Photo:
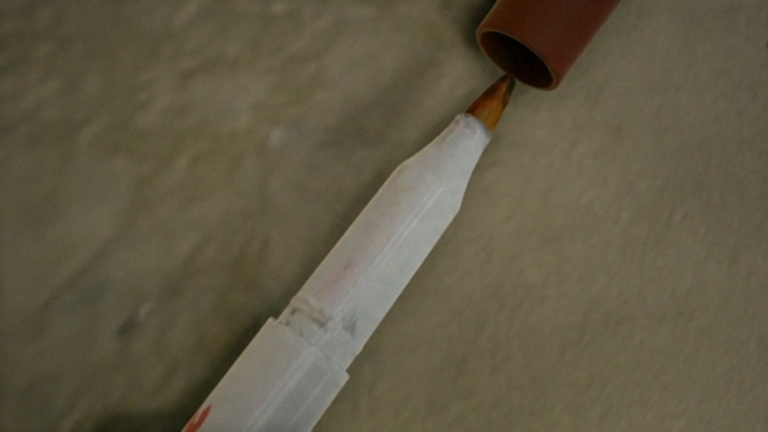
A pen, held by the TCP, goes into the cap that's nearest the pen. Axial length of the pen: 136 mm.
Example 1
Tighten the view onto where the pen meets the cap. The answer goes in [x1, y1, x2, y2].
[310, 10, 690, 390]
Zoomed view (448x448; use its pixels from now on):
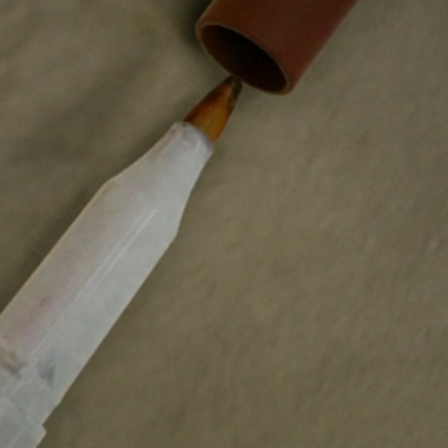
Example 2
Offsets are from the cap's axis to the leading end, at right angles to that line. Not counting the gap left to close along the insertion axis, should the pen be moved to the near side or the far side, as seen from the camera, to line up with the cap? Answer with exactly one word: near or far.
near
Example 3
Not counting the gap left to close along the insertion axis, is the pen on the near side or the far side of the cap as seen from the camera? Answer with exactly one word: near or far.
far
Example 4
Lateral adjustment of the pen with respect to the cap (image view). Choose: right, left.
Left
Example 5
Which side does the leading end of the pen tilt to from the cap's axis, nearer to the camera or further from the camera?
further
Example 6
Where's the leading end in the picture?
(238, 78)
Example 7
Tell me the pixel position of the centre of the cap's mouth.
(243, 58)
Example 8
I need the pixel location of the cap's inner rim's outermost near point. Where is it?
(254, 42)
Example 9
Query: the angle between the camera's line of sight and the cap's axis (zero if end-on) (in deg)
69°
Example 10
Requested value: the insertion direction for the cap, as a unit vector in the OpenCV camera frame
[0.59, -0.79, 0.15]
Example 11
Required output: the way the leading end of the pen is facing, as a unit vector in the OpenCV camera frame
[0.59, -0.78, 0.23]
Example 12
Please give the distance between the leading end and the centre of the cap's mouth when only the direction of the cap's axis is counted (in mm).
2 mm
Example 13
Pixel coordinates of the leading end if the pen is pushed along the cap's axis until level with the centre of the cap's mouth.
(247, 65)
